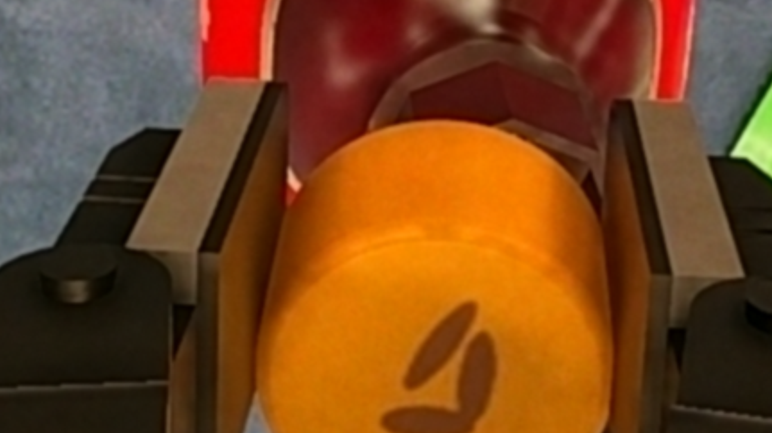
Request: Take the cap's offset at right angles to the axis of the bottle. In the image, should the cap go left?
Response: No

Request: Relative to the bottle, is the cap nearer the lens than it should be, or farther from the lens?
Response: Nearer

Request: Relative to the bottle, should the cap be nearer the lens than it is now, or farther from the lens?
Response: Farther

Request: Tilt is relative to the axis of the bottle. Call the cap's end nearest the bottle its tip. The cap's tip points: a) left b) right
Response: b
